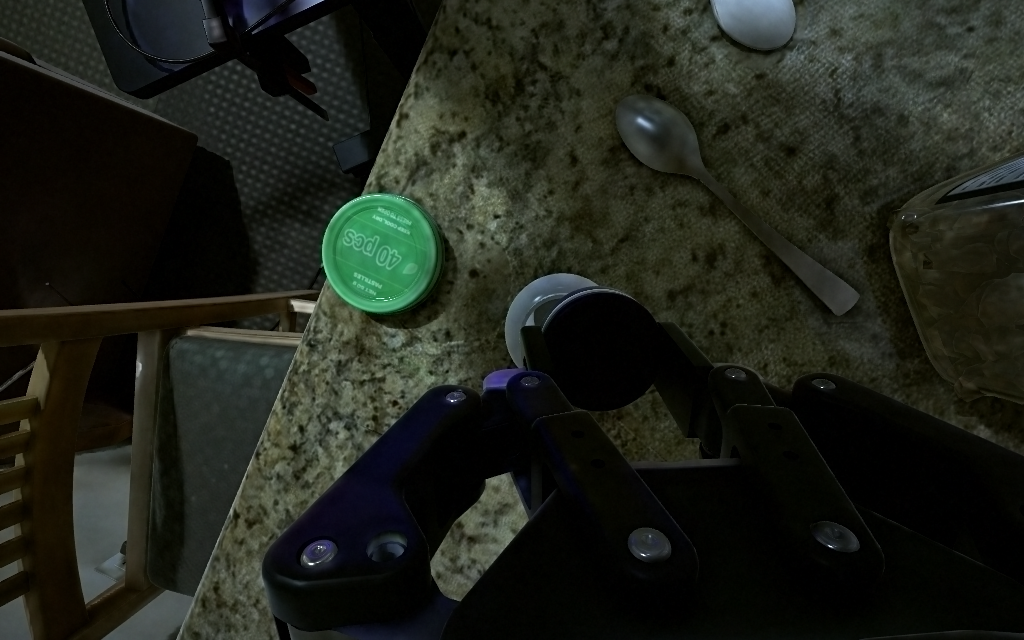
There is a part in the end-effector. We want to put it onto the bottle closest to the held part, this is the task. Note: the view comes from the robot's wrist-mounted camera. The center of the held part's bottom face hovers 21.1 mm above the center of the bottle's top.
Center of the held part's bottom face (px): [594, 342]
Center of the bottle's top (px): [562, 337]
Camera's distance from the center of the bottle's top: 19.3 cm
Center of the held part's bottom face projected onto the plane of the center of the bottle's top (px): [590, 335]
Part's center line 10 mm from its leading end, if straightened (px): [596, 346]
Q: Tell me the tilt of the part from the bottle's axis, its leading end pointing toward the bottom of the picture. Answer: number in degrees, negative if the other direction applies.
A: -9
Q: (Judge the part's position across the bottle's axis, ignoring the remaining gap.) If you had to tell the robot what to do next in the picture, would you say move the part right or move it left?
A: I'd say move it left.
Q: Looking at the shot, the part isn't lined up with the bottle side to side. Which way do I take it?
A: Left
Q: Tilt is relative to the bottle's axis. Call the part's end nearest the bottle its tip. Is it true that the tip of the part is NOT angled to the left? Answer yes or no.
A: no
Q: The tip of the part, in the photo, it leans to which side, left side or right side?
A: left
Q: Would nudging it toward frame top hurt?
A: Yes
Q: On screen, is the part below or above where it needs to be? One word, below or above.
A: above
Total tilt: 11°
